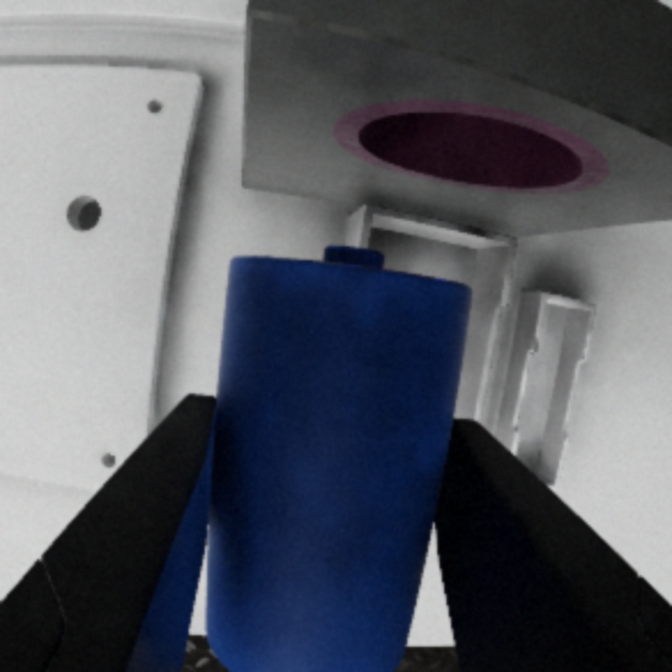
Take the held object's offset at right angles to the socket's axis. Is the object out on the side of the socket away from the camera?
No
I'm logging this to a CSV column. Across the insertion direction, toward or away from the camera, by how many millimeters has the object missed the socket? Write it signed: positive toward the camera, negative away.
6.7
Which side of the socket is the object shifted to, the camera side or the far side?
The camera side, 6.7 mm.
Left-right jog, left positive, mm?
-14.2 mm
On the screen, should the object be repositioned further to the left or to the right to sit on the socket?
It should be repositioned further to the right.
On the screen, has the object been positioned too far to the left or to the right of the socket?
It has been positioned too far to the left.
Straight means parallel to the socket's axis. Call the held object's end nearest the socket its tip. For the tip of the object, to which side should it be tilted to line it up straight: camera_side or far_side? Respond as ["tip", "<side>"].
["tip", "far_side"]
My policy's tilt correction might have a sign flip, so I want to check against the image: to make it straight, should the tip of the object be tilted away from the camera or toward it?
The tip should be tilted away from the camera.
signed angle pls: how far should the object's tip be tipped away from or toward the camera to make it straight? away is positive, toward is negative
+2°
